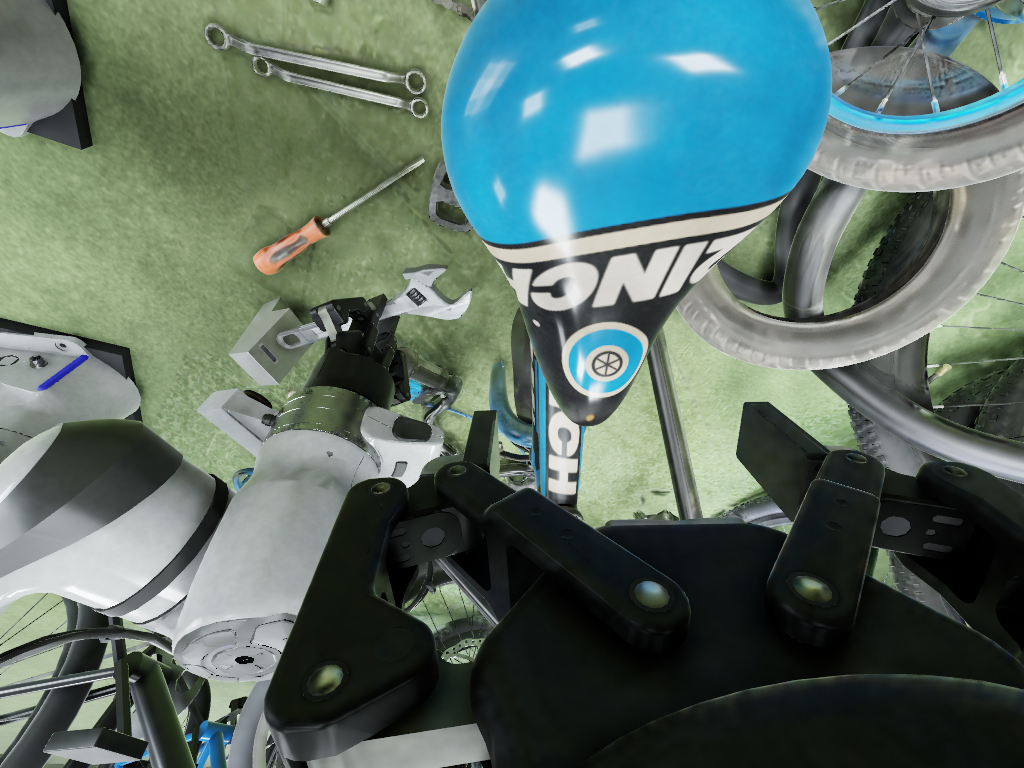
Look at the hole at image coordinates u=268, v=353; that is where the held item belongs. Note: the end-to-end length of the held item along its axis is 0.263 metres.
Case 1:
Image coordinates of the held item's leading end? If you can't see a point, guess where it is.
[279, 343]
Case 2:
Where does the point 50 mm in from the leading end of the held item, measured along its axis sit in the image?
[311, 333]
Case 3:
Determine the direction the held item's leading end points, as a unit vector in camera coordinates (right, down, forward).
[-0.93, 0.20, 0.32]
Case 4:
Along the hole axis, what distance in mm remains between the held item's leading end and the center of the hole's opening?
5 mm
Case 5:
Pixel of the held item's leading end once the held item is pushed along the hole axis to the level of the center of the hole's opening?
[277, 343]
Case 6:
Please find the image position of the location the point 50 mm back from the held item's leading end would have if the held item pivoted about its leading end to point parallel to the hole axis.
[308, 339]
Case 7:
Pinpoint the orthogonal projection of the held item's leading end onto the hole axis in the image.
[271, 353]
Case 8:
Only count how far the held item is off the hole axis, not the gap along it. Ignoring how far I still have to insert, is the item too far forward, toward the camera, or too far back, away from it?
It's too far back.
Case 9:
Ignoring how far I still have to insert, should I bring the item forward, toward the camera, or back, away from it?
I should bring it forward.
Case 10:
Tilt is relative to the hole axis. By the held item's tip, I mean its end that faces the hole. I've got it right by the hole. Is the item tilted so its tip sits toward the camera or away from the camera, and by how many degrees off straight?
Tip toward the camera, 8°
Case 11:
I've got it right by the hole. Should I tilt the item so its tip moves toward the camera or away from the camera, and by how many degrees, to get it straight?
Tip away from the camera, 8°
